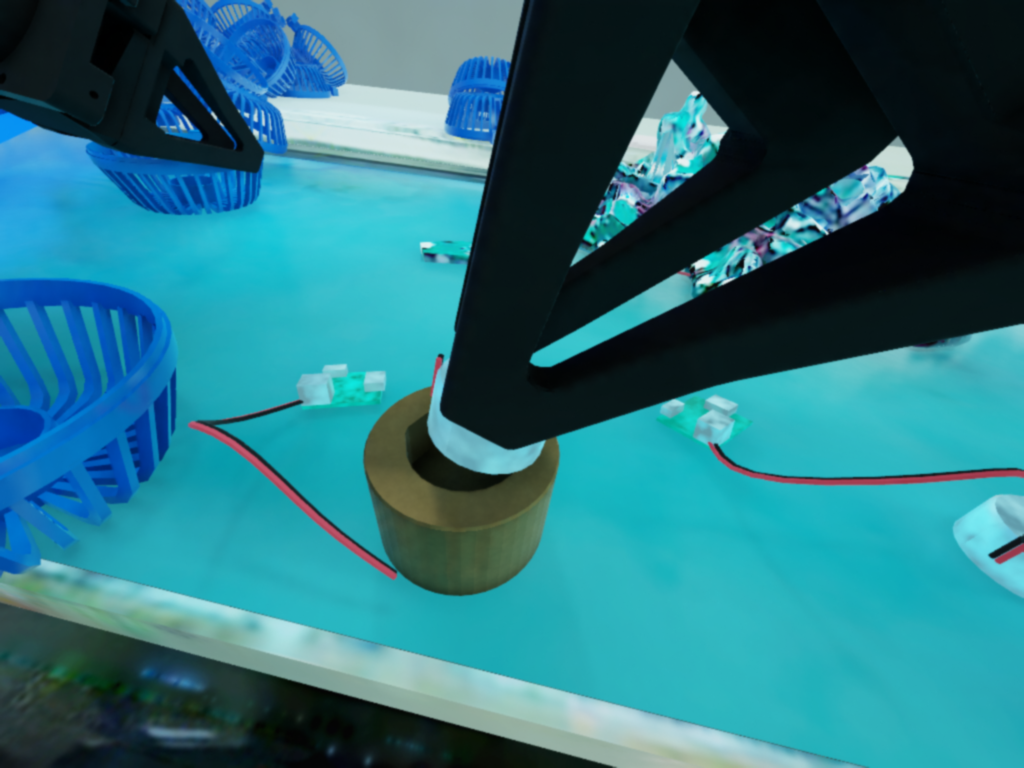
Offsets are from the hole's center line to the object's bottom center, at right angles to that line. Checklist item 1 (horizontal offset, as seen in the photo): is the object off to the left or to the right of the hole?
Right
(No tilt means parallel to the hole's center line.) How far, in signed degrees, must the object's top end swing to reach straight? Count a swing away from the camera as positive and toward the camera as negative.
-4.2°
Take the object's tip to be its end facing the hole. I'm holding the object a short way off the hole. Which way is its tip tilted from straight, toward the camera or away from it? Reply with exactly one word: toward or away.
toward
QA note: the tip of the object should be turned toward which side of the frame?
Right
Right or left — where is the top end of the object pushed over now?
It is pushed over to the right.
